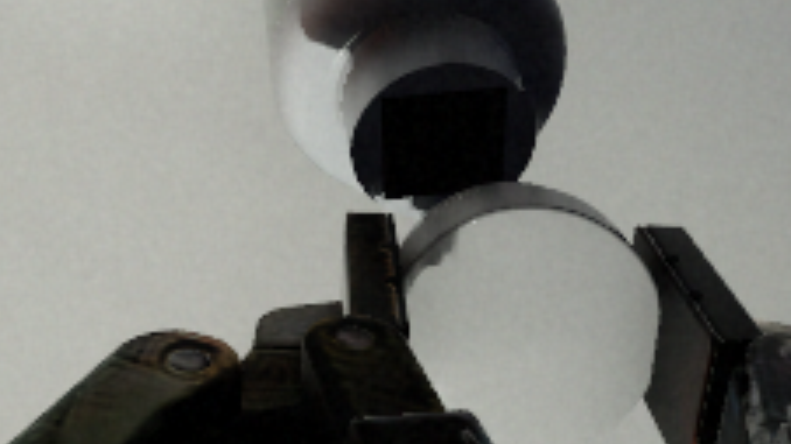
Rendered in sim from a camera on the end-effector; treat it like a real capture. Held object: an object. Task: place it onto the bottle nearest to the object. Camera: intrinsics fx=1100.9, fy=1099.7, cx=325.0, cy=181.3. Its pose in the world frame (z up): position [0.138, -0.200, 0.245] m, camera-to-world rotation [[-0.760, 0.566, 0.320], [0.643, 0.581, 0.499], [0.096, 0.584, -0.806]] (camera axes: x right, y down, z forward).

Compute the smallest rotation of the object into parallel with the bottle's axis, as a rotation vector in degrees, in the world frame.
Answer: [-19, 9, 0]
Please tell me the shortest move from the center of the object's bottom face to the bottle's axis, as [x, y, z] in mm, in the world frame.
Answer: [-2.3, -10.5, 0.0]
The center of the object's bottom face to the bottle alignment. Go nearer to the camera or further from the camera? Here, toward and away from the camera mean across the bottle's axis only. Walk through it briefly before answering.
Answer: Leading end at [505, 294], bottle at [443, 145]
Gap along the axis ≈ 27.8 mm
Pushed straight on, it lands at [468, 188]
Its miss has a component of 49.0 px further from the camera
Scale that way ≈ 4.63 px/mm
Offset = 49.0 / 4.63 = 10.6 mm
So: nearer
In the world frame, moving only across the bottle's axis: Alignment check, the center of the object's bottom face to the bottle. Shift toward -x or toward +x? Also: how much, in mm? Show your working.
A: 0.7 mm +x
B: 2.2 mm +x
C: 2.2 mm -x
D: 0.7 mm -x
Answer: Move to the right ≈ -1.7 mm, along [-0.93, 0.36, 0.00]
Move further from the camera ≈ -10.6 mm, along [0.36, 0.93, 0.00]
x: -1.7 × -0.93 + -10.6 × 0.36 = -2.2 mm
So: C
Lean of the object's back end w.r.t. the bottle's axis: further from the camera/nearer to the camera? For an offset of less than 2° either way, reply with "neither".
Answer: nearer
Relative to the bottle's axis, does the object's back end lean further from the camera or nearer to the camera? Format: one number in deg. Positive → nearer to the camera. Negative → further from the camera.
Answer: 21
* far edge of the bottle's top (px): [467, 214]
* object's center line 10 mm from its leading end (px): [516, 320]
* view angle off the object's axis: 24°
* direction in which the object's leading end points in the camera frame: [0.00, -0.27, 0.96]
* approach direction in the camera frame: [-0.10, -0.58, 0.81]
